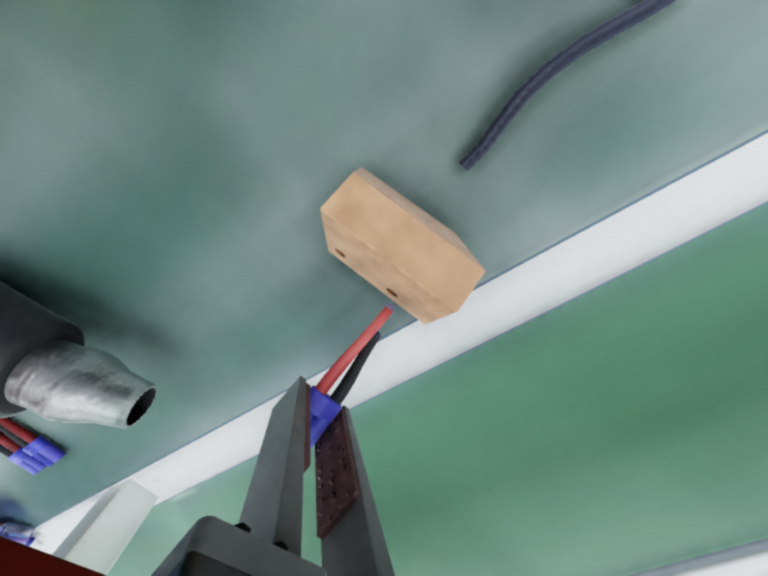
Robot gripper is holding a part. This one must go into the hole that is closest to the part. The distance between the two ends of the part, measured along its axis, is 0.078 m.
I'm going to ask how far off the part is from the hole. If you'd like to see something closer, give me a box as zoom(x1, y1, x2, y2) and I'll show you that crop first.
zoom(350, 250, 450, 350)
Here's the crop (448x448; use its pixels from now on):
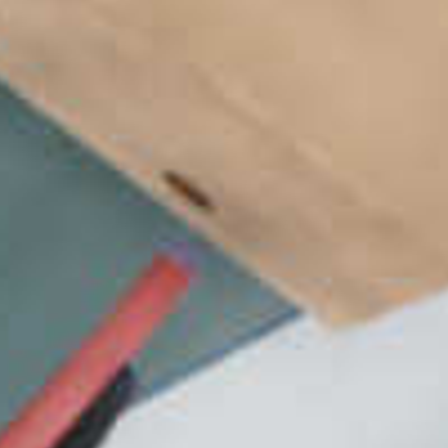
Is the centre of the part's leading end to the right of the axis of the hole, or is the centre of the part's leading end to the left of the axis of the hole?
right
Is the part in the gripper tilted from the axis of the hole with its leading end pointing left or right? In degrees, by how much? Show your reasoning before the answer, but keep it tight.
Leading end at (190, 245)
20 mm back along its center line: (84, 387)
If it were straight, that would be at (83, 386)
The difference has a component of 1.7 px right
At about 9.07 px/mm, that's 1.7 / 9.07 = 0.2 mm
Its back end leans asin(0.2 / 20) = 1° that way, so its leading end points left
Answer: left, 1°
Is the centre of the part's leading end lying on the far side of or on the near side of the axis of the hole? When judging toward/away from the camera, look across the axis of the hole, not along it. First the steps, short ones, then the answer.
Leading end at (190, 245), hole at (189, 191)
Gap along the axis ≈ 4.0 mm
Pushed straight in, it lands at (211, 217)
Its miss has a component of 6.6 px to the far side
Scale that way ≈ 2.09 px/mm
Offset = 6.6 / 2.09 = 3.2 mm
Answer: far side
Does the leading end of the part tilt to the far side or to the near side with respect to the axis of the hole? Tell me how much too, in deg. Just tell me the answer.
near side, 1°
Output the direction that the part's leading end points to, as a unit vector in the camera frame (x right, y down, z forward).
[0.59, -0.78, 0.21]
